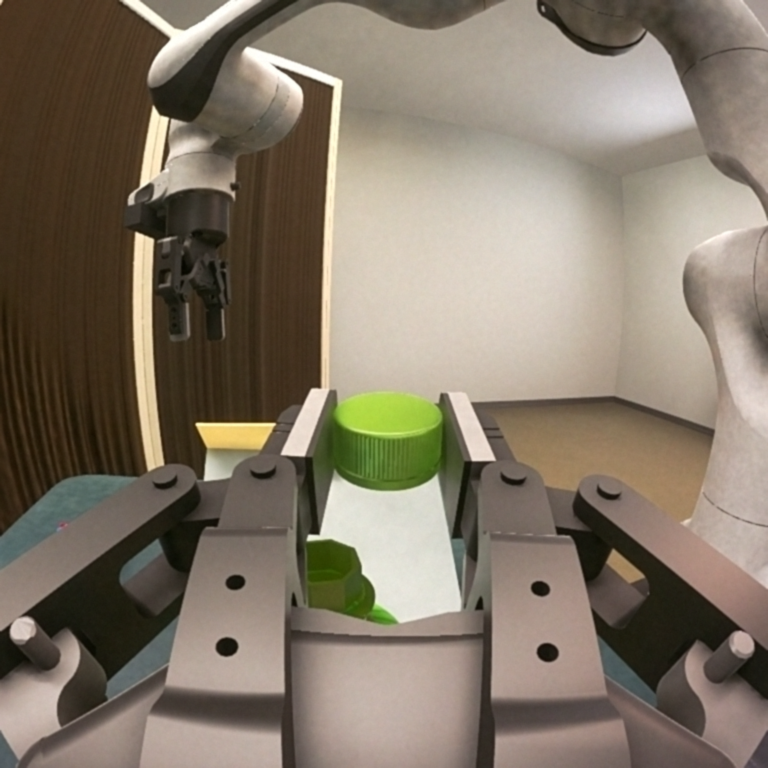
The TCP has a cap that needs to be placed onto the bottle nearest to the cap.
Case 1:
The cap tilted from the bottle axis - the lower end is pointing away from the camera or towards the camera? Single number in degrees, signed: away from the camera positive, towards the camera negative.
8
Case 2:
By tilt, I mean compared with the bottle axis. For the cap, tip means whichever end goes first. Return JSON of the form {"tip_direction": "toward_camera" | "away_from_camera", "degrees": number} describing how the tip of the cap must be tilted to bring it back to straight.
{"tip_direction": "toward_camera", "degrees": 8}
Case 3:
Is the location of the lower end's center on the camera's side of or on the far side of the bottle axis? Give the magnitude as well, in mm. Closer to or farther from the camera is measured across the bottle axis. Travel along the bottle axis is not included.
4.4 mm to the far side
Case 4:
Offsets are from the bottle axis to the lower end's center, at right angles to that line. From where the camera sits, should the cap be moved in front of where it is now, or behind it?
in front
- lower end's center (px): (386, 461)
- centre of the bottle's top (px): (321, 560)
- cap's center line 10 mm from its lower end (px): (387, 429)
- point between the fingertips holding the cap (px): (387, 431)
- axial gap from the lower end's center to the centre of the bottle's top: 32.0 mm
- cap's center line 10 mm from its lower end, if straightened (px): (388, 427)
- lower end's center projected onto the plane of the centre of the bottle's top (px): (383, 552)
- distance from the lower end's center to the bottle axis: 19.6 mm
